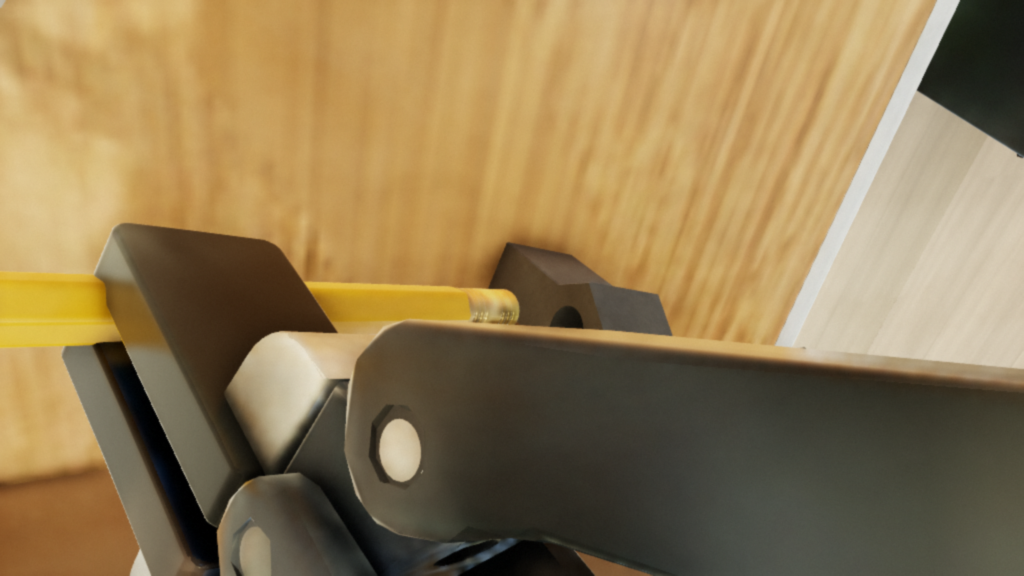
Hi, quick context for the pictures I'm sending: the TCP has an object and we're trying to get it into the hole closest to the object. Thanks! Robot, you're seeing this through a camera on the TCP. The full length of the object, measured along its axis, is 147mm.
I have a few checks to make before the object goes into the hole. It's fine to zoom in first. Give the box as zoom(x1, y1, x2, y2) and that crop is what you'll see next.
zoom(230, 110, 660, 540)
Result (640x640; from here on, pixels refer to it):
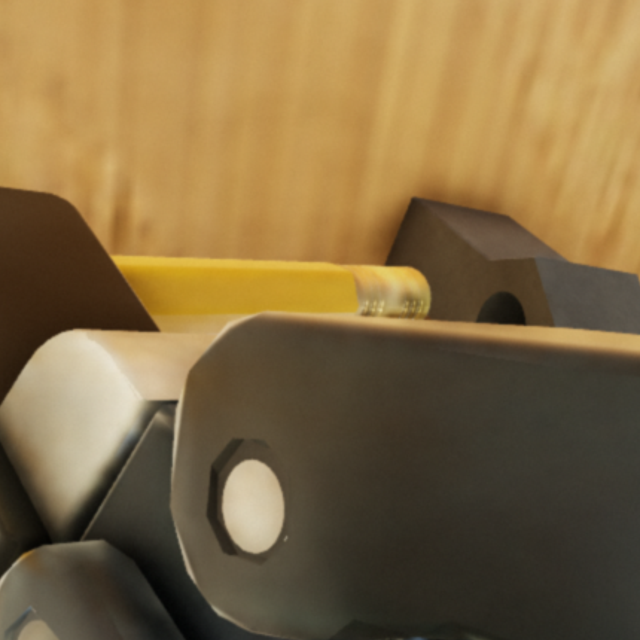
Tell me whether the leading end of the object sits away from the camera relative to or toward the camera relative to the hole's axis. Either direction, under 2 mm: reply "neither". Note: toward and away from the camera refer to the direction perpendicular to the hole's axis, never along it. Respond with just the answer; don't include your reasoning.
Toward
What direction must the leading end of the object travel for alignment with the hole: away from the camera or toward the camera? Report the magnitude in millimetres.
Away, 3.0 mm
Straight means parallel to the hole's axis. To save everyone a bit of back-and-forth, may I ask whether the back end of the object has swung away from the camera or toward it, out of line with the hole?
Toward
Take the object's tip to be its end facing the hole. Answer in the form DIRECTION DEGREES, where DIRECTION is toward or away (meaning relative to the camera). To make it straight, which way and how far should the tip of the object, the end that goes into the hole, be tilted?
toward 18
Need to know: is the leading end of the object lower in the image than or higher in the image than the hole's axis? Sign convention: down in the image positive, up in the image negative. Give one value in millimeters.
-2.6
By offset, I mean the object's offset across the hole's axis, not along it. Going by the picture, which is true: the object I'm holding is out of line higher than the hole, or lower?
higher
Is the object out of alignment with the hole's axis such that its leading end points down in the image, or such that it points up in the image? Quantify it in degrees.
Up, 5 deg
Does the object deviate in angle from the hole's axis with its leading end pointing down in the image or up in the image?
Up
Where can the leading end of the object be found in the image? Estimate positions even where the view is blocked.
(407, 299)
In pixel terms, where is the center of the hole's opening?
(499, 333)
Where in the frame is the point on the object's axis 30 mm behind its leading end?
(223, 298)
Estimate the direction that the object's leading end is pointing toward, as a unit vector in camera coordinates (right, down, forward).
[0.60, 0.02, 0.80]
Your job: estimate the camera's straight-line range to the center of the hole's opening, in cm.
16.6 cm
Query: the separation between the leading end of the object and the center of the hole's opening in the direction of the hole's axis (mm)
17.0 mm
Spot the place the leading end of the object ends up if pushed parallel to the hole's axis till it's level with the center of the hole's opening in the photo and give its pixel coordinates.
(517, 315)
